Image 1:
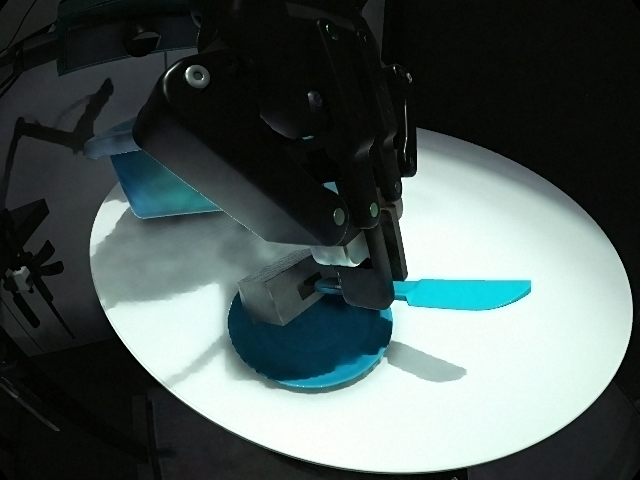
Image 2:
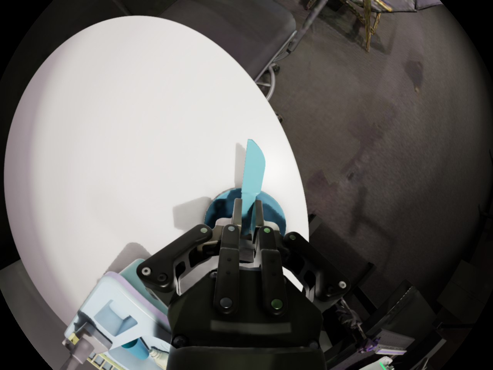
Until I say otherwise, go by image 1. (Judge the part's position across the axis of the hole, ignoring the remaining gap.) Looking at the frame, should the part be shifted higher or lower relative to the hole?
Lower
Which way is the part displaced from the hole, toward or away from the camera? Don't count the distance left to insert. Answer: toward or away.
away
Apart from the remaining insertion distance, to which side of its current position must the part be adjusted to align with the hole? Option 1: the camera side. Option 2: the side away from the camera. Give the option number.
1
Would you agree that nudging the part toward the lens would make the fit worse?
No
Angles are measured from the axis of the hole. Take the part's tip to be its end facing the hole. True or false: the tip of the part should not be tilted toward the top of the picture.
True
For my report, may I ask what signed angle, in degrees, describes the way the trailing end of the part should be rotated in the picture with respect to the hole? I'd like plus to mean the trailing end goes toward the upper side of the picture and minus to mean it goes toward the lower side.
+4°
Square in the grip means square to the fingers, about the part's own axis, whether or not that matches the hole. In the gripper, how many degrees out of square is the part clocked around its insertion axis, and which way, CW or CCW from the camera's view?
7° CW
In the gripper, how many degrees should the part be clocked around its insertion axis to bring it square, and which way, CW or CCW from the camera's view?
7° CCW
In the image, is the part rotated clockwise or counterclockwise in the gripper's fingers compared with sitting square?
clockwise
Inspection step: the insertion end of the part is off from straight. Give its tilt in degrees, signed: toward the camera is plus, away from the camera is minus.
3°
